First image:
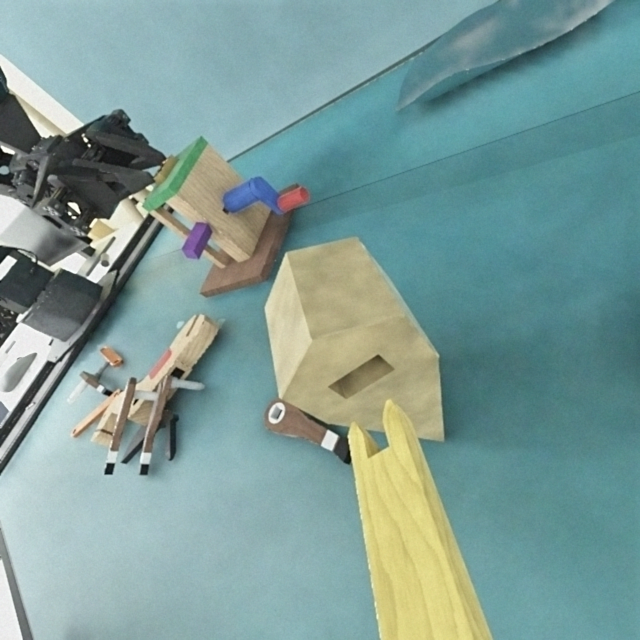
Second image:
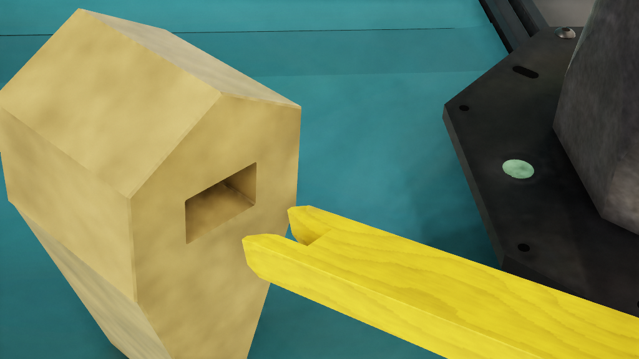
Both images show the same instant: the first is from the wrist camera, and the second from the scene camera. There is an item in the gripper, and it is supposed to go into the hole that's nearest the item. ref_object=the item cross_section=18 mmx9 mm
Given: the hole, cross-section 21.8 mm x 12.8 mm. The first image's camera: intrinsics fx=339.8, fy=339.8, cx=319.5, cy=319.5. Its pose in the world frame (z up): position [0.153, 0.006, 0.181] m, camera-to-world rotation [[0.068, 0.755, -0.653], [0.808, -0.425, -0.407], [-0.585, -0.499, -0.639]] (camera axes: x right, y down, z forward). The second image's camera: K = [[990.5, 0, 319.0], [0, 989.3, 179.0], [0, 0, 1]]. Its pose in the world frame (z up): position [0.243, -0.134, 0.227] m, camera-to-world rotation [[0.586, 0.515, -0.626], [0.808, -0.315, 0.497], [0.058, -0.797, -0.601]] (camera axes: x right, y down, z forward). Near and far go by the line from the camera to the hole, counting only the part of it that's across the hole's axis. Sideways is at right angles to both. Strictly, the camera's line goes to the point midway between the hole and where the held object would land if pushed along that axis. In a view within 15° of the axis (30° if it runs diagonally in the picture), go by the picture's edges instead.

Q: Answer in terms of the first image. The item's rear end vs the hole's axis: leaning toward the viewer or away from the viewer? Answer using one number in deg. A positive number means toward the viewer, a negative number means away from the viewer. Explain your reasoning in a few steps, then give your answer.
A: If it were straight, the item would be seen about 62° from end-on
It's seen about 48° from end-on
Its rear end leans 62 - 48 = 14° toward the viewer, so its leading end points away from the viewer
=> 14
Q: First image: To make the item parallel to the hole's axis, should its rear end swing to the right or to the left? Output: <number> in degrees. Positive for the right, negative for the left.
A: 5
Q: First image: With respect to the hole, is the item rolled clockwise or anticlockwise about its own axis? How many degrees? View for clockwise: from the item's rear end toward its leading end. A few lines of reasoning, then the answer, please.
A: Across its leading end, its midline runs from (356, 428) to (397, 403)
Matched to the hole, that would run from (355, 428) to (397, 403)
So it's rolled about 2° anticlockwise
=> 2 degrees anticlockwise
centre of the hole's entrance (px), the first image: (361, 377)
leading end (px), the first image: (376, 416)
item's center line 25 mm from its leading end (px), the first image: (395, 488)
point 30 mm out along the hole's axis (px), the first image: (393, 458)
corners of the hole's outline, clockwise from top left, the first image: (327, 386), (378, 353), (395, 369), (346, 399)
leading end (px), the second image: (269, 235)
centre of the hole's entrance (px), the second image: (221, 202)
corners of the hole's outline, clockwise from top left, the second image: (184, 200), (256, 161), (255, 204), (186, 245)
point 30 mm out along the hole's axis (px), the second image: (316, 266)
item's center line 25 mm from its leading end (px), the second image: (352, 267)
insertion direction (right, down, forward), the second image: [-0.73, -0.45, 0.52]
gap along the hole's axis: 15.7 mm
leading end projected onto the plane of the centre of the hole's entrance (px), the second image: (221, 202)
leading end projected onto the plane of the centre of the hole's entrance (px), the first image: (361, 378)
